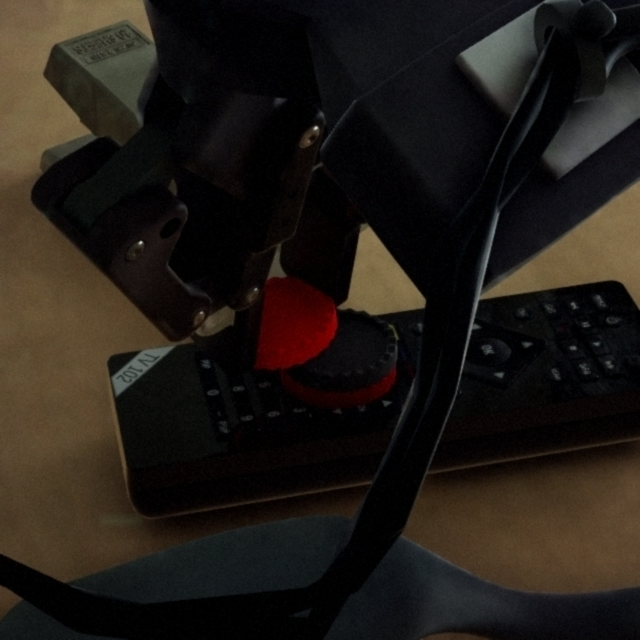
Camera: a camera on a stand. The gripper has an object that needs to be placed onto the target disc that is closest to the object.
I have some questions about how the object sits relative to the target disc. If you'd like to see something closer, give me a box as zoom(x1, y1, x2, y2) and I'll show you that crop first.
zoom(100, 180, 490, 570)
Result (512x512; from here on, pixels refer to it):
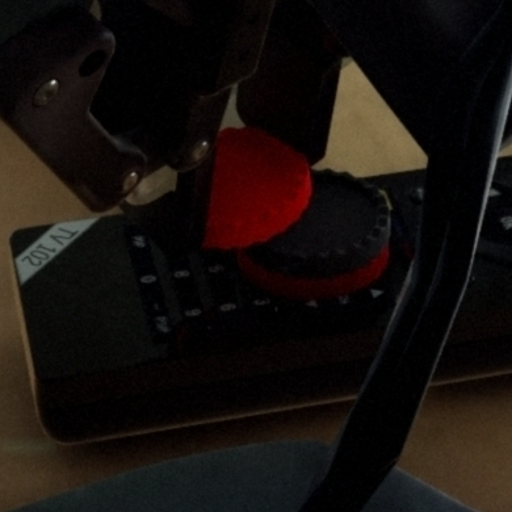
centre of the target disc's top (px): (313, 210)
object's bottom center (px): (234, 198)
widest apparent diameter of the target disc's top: 152 px
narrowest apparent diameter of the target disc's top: 89 px
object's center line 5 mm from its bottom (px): (230, 180)
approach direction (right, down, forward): [0.03, 0.82, 0.58]
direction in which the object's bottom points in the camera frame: [0.14, 0.75, 0.64]
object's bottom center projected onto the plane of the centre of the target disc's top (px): (236, 228)
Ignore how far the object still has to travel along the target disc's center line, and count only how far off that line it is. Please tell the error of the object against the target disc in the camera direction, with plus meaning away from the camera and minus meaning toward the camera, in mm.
-5.2 mm
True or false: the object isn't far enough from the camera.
True
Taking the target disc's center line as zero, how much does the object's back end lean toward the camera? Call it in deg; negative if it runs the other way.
5
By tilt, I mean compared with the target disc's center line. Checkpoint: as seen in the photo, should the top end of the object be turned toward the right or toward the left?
right
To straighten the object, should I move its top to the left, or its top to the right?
Top to the right
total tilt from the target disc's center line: 8 degrees
